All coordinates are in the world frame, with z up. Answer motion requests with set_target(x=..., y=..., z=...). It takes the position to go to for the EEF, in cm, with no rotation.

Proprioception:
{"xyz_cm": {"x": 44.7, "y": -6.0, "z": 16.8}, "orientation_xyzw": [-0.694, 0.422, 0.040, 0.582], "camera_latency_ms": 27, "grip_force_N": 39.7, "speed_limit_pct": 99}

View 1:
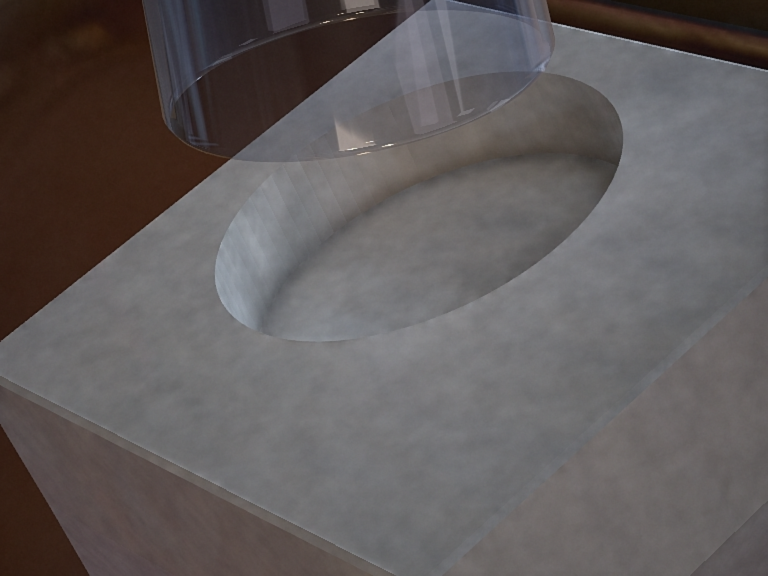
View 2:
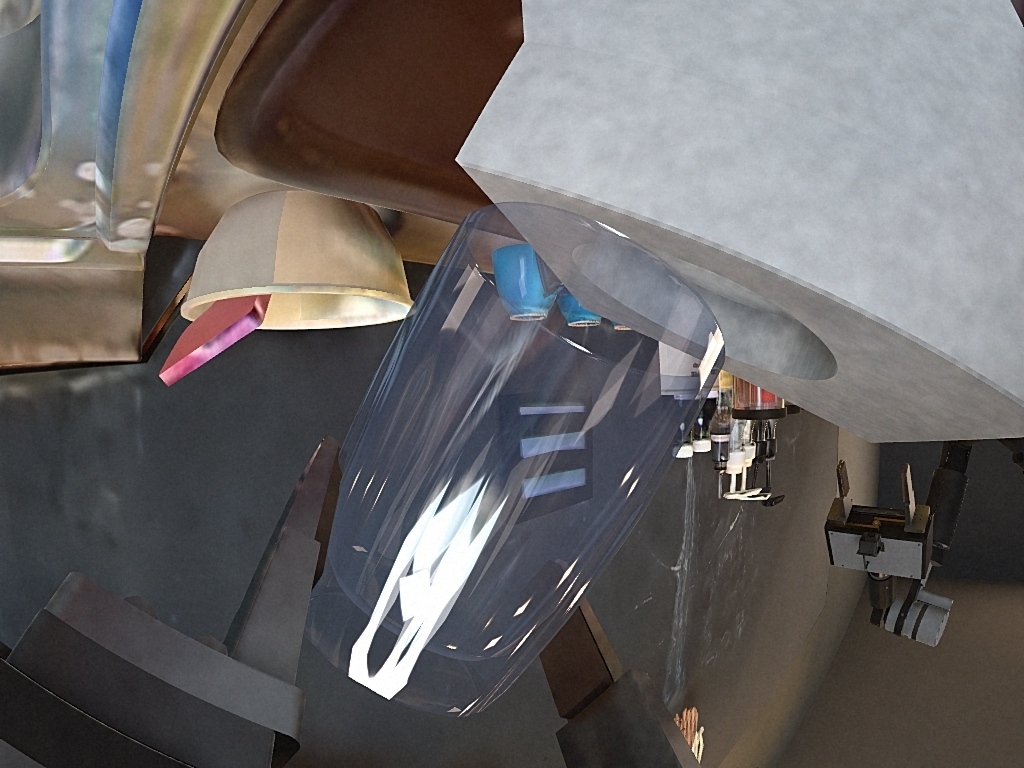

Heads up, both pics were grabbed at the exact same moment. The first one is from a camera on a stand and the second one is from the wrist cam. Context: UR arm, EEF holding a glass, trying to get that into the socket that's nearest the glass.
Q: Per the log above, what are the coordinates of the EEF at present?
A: {"x": 44.7, "y": -6.0, "z": 16.8}
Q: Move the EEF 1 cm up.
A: set_target(x=44.7, y=-6.0, z=17.8)
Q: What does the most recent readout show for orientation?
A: [-0.694, 0.422, 0.040, 0.582]
